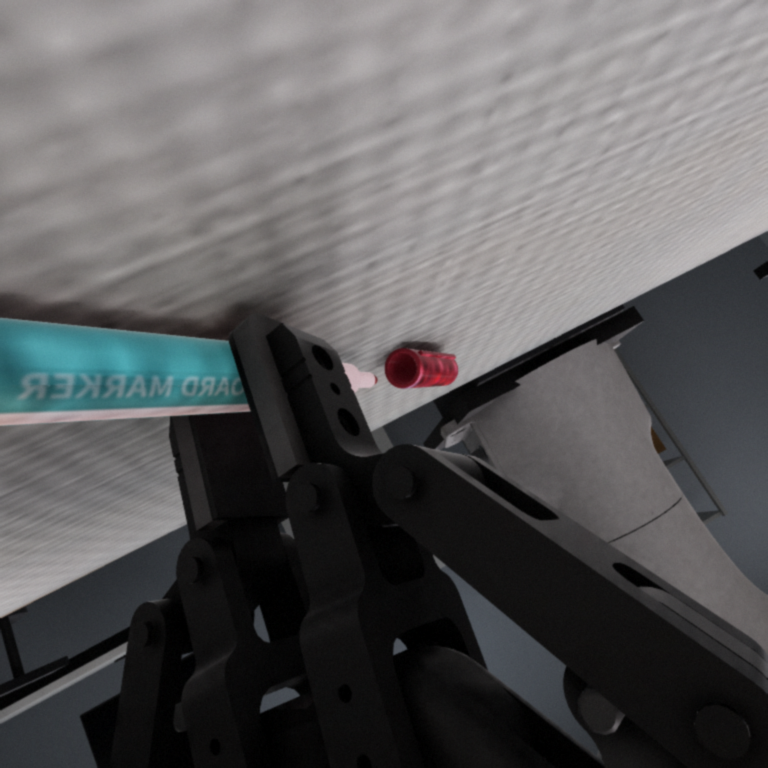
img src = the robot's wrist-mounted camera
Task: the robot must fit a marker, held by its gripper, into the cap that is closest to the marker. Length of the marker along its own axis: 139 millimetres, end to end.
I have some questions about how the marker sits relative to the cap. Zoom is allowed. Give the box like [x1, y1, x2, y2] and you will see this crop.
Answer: [330, 320, 430, 420]
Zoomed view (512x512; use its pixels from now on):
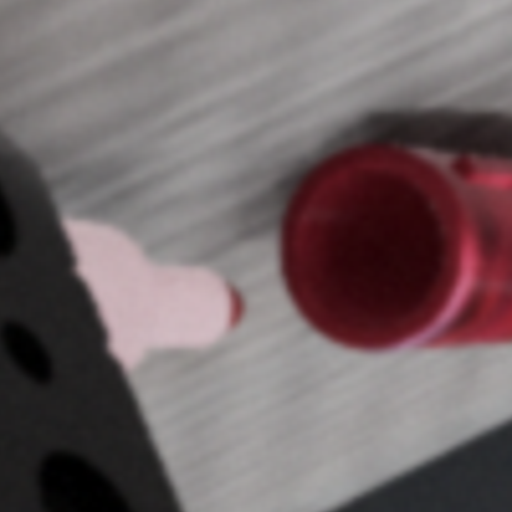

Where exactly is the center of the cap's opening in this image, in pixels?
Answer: (369, 247)

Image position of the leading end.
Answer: (231, 307)

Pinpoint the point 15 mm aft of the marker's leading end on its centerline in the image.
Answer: (119, 305)

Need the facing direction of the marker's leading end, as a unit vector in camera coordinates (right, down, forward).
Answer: [0.45, 0.00, 0.89]

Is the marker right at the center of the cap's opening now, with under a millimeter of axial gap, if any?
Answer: no

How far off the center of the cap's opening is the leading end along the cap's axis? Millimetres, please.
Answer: 23 mm

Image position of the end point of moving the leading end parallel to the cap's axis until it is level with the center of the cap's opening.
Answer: (372, 307)

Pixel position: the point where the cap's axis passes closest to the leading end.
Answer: (229, 241)

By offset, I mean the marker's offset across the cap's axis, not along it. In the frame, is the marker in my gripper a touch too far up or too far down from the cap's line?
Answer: down

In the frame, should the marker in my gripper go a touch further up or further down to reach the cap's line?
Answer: up

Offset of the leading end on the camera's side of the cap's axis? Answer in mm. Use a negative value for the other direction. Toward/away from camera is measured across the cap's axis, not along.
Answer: 0
